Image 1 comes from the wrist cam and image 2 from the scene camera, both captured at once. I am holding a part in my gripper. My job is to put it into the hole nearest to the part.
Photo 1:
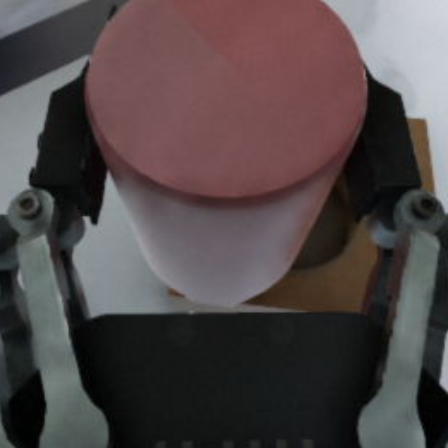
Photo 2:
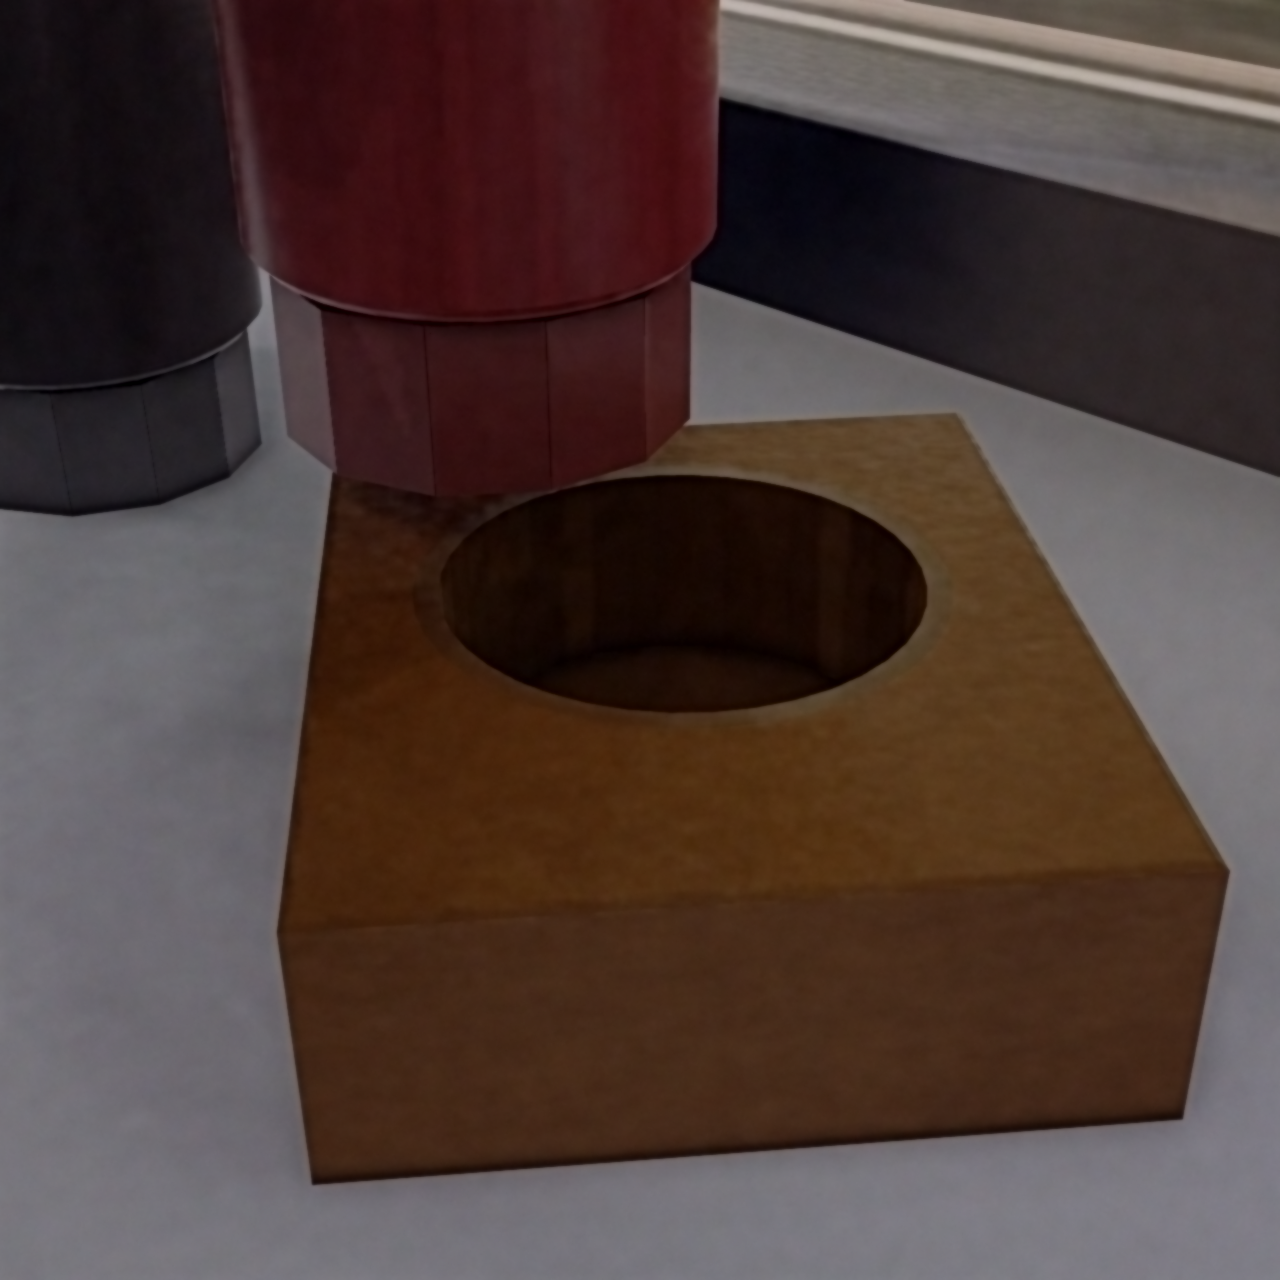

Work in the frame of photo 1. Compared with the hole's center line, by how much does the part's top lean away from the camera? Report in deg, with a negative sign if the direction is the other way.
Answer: 0.3

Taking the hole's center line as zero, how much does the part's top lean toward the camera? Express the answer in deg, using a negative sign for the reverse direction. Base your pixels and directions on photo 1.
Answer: -0.3

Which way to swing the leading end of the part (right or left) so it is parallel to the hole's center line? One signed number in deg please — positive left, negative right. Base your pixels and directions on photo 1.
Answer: -0.7

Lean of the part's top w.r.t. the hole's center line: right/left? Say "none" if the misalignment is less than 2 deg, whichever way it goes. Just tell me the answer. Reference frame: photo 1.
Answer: none

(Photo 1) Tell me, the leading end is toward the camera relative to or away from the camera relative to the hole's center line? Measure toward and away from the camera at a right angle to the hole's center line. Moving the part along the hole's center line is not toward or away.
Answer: toward

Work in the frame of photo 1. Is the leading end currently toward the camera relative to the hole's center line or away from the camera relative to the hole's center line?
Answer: toward

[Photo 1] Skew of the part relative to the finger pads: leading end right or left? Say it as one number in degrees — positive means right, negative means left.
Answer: 0.5

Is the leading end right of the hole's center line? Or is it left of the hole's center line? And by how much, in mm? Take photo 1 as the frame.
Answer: left, 30 mm
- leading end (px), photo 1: x=220, y=233
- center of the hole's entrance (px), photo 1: x=292, y=197
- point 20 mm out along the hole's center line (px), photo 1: x=297, y=182
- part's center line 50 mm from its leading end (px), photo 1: x=221, y=192
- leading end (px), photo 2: x=489, y=405
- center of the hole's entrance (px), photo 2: x=681, y=580
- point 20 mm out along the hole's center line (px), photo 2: x=681, y=449
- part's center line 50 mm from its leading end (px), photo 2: x=471, y=67
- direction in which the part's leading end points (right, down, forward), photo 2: [0.01, 0.85, 0.52]
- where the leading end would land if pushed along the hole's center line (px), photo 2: x=493, y=487
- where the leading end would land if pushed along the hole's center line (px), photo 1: x=220, y=242

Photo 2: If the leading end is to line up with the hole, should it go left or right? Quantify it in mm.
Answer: right, 27 mm

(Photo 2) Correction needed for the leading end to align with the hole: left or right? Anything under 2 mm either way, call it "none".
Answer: right
